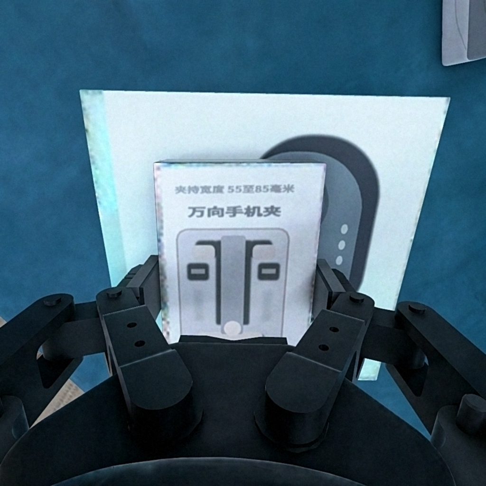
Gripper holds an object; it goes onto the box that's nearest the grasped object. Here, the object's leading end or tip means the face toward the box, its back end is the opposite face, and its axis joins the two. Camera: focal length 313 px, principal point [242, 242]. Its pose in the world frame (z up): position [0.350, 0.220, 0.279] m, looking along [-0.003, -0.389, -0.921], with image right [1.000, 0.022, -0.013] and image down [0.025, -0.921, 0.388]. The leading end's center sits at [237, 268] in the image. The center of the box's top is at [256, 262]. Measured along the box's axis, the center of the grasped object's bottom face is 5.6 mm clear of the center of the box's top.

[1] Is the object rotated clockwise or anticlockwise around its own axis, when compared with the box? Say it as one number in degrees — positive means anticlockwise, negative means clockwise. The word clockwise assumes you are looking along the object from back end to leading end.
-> 0

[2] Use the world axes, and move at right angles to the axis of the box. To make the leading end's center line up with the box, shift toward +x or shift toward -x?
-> +x

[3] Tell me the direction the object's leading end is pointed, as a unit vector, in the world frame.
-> [0.00, -0.08, -1.00]

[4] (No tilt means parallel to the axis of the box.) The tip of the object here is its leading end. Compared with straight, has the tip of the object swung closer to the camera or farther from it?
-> farther

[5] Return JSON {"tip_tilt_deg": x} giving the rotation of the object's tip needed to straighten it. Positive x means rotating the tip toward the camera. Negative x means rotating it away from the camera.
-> {"tip_tilt_deg": 4}

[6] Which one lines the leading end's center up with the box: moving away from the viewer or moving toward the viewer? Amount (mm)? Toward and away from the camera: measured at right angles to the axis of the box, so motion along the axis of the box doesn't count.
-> 1.0 mm toward

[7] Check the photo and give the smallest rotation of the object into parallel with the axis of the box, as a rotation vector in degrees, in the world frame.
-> [4, 0, 0]
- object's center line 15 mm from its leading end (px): [236, 281]
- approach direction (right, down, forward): [0.01, -0.39, 0.92]
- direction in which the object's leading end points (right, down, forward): [0.01, -0.32, 0.95]
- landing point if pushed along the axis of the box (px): [237, 264]
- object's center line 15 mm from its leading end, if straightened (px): [236, 283]
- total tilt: 4 degrees
